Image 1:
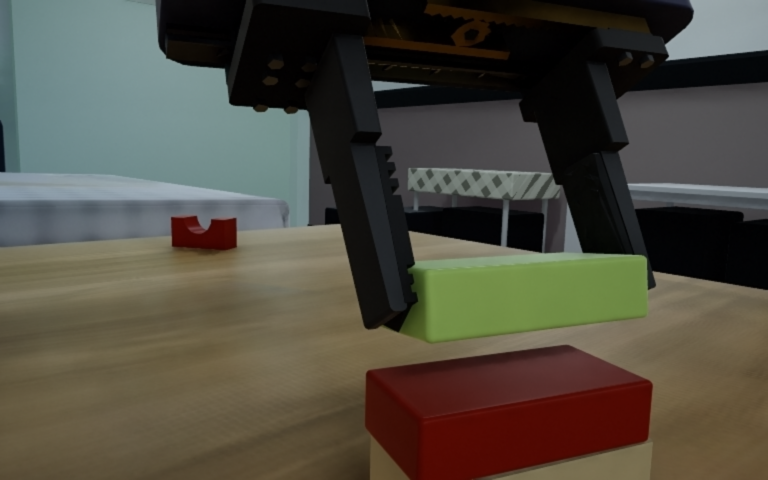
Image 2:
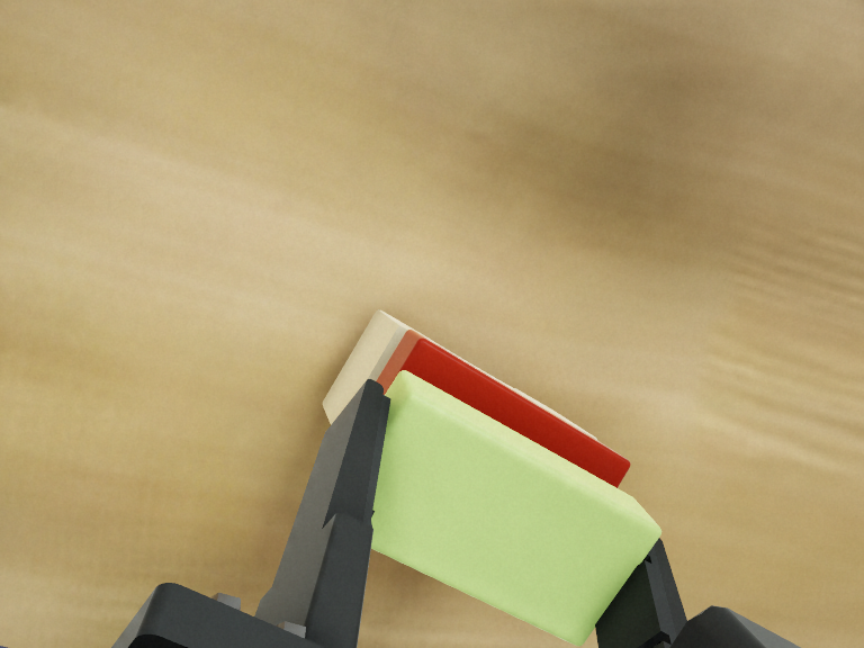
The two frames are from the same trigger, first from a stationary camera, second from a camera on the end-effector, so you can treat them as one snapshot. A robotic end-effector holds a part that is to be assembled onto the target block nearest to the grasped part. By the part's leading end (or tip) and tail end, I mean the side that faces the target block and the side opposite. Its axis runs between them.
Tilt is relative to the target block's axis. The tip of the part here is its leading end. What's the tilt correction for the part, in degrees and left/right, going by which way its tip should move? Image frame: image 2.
4° left
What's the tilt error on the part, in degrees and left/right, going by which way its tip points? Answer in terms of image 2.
4° right
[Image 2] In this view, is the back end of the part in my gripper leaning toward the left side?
Yes
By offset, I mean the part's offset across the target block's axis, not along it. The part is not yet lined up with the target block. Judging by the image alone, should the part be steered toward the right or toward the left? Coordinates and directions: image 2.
Toward the right
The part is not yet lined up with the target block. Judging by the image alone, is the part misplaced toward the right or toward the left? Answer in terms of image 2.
Toward the left
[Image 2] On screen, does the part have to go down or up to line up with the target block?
Up
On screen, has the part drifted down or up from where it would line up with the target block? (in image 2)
Down
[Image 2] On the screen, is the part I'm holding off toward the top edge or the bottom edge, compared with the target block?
bottom
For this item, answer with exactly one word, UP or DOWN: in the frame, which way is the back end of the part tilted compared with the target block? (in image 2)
DOWN
